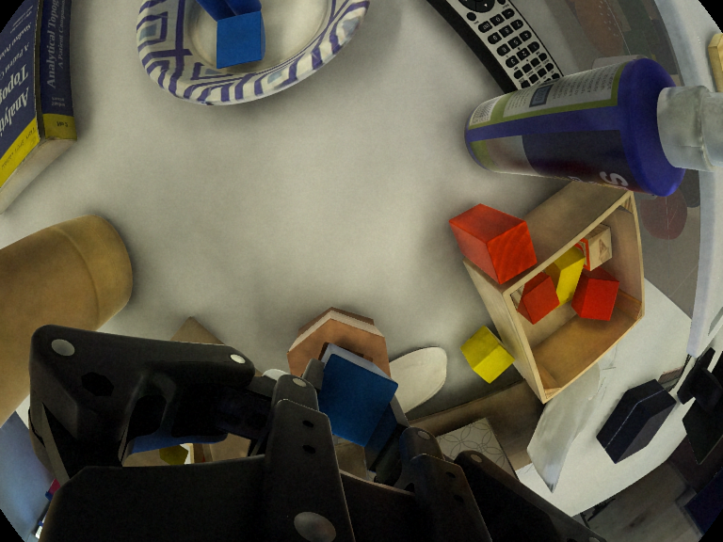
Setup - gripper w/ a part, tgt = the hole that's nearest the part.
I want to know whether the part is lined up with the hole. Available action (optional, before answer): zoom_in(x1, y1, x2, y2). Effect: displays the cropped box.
zoom_in(280, 320, 430, 470)
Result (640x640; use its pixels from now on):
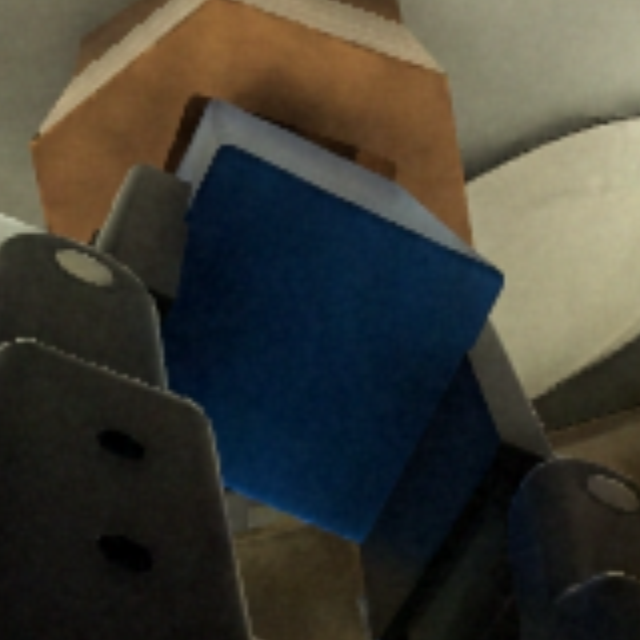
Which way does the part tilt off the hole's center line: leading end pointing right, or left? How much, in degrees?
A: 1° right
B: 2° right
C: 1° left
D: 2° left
D
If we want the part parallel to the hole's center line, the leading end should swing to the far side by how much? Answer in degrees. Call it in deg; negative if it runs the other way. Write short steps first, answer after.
If it were straight, the part would be seen about 18° from end-on
It's seen about 10° from end-on
Its tail end leans 18 - 10 = 8° to the near side, so its leading end points to the far side
Answer: -8
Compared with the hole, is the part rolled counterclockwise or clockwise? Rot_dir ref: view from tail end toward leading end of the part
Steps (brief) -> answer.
Across its leading end, its midline runs from (164, 189) to (357, 283)
Matched to the hole, that would run from (159, 201) to (362, 271)
So it's rolled about 7° clockwise
Answer: Clockwise
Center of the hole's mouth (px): (259, 229)
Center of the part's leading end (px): (261, 237)
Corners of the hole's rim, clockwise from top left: (192, 89), (402, 162), (324, 358), (118, 290)
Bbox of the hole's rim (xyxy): [118, 89, 402, 358]
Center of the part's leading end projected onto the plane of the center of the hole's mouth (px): (261, 232)
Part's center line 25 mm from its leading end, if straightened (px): (266, 302)
